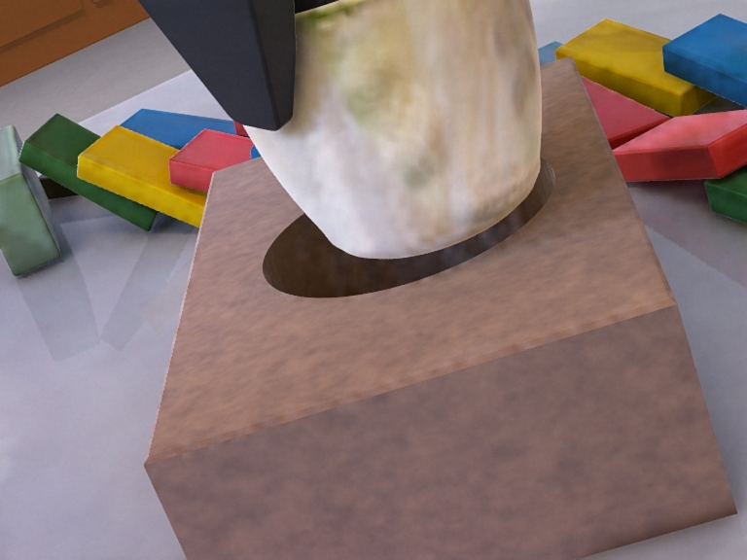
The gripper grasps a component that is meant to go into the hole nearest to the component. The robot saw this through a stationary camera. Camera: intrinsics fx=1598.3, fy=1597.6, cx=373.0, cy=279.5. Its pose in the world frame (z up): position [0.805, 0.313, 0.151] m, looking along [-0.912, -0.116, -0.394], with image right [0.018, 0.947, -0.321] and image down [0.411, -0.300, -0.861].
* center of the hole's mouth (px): (406, 218)
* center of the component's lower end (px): (439, 215)
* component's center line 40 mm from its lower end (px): (366, 15)
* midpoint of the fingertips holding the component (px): (283, 112)
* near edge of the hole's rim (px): (425, 277)
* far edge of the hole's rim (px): (390, 169)
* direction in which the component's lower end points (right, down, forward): [0.33, 0.86, 0.38]
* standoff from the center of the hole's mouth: 1.9 mm
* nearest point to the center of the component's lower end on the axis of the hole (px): (403, 210)
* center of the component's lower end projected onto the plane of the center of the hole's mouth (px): (442, 224)
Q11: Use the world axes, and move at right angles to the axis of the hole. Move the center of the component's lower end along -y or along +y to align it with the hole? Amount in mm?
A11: -y, 6.6 mm
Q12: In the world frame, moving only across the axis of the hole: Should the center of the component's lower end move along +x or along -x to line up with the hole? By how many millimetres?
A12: -x, 8.1 mm
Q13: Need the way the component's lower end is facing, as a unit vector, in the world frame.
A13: [0.01, 0.01, -1.00]
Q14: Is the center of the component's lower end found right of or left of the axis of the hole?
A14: right
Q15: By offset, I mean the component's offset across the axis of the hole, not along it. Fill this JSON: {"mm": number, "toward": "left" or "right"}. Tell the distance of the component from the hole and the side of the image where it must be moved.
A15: {"mm": 6.0, "toward": "left"}
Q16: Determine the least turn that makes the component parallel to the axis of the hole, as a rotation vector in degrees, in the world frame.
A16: [-1, 1, 0]
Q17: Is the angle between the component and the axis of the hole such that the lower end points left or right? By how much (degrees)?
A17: right, 1 deg
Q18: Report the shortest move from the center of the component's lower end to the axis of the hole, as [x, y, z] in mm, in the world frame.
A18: [-8.1, -6.6, 0.0]
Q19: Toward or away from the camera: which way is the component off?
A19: Toward the camera
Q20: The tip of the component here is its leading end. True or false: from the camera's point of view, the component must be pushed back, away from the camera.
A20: True
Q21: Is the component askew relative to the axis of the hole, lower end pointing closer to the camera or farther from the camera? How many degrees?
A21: closer, 1 deg
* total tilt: 1 deg
